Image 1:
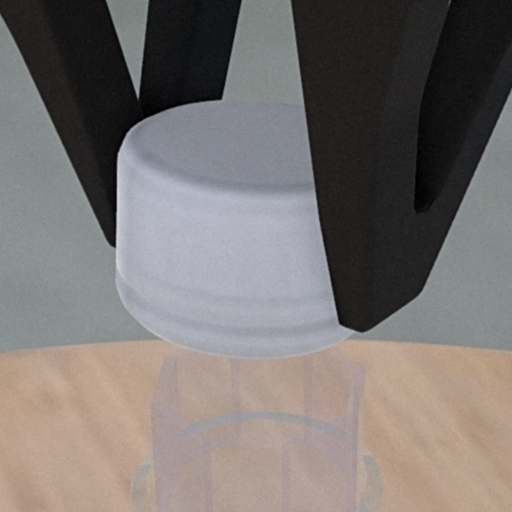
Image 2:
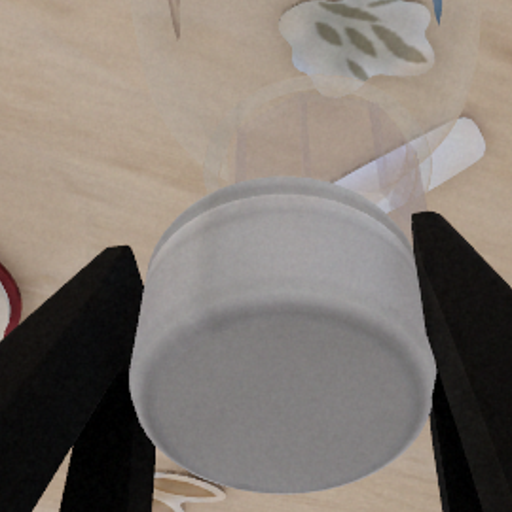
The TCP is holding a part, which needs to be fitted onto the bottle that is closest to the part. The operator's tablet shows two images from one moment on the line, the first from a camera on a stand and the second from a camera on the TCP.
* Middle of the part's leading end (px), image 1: (246, 304)
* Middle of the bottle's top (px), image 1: (258, 385)
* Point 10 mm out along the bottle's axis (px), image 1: (257, 316)
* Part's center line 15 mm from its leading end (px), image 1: (253, 192)
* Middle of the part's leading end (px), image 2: (283, 276)
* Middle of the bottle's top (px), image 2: (326, 254)
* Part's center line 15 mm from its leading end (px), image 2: (283, 366)
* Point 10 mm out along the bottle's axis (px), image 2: (330, 313)
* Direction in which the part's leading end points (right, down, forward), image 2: [0.09, -0.64, 0.76]
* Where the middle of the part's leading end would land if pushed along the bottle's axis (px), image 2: (282, 232)
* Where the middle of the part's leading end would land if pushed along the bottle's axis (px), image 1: (247, 355)

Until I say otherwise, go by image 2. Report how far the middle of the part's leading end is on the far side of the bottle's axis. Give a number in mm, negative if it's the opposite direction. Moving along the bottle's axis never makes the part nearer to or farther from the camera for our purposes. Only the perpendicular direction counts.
-4.2

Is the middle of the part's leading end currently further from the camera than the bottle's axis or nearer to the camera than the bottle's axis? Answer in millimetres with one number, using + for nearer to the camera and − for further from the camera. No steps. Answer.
4.2

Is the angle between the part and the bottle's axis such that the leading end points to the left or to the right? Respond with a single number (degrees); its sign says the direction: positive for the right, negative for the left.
0

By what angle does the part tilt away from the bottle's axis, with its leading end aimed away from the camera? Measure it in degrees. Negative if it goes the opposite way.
7

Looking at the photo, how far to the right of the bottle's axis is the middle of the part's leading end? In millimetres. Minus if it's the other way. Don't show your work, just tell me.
-5.5

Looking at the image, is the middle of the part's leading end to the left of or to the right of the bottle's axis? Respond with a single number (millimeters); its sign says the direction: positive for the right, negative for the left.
-5.5

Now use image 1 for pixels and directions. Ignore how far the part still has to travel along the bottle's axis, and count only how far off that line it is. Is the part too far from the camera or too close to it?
Too far from the camera, by 6.8 mm.

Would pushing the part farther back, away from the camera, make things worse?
Yes
